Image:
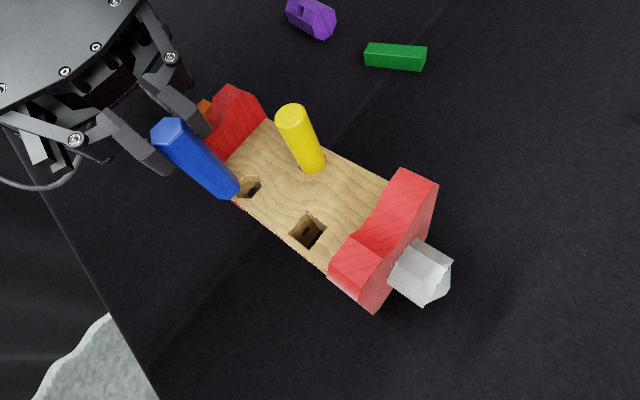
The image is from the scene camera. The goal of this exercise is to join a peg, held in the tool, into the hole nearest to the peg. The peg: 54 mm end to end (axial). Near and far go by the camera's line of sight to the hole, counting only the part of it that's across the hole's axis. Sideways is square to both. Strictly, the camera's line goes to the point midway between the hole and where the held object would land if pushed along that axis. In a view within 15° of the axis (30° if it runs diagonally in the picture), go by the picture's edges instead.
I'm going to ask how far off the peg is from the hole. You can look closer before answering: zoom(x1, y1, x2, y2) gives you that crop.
zoom(140, 60, 310, 230)
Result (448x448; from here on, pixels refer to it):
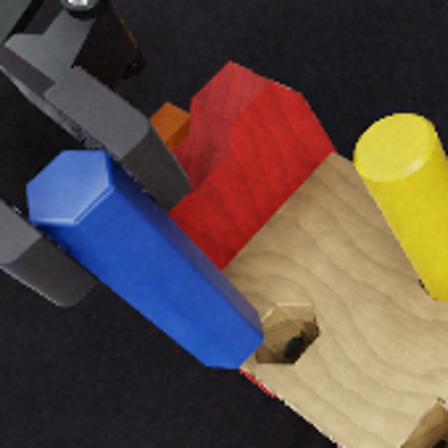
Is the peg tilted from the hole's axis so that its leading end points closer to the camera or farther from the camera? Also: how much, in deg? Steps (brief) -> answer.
If it were straight, the peg would be seen about 44° from end-on
It's seen about 39° from end-on
Its top leans 44 - 39 = 5° closer to the camera, so its leading end points farther from the camera
Final answer: 5° farther
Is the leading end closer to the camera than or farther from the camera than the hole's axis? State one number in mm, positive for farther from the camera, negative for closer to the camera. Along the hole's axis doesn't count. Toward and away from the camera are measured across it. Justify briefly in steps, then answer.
Leading end at (232, 338), hole at (284, 334)
Gap along the axis ≈ 7.0 mm
Pushed straight in, it lands at (248, 352)
Its miss has a component of 11.8 px farther from the camera
Scale that way ≈ 3.31 px/mm
Offset = 11.8 / 3.31 = 3.6 mm
Final answer: 3.6
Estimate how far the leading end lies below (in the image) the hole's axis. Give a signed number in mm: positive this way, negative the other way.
8.6
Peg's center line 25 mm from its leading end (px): (170, 280)
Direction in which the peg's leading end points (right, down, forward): [0.18, 0.41, 0.89]
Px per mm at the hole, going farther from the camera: 3.3
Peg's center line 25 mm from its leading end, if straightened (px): (162, 278)
